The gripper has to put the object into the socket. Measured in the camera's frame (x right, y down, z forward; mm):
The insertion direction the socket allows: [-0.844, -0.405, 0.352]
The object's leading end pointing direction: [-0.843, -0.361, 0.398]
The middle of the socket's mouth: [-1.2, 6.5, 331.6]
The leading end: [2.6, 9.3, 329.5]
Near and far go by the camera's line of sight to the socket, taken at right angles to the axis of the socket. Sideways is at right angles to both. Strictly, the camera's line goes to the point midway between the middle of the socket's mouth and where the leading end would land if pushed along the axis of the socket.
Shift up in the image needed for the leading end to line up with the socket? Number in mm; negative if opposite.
0.8
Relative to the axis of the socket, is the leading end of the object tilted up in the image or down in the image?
down
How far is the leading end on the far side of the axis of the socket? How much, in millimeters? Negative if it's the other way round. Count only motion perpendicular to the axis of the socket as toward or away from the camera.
-0.3
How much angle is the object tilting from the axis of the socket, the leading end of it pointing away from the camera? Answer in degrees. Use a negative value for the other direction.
3
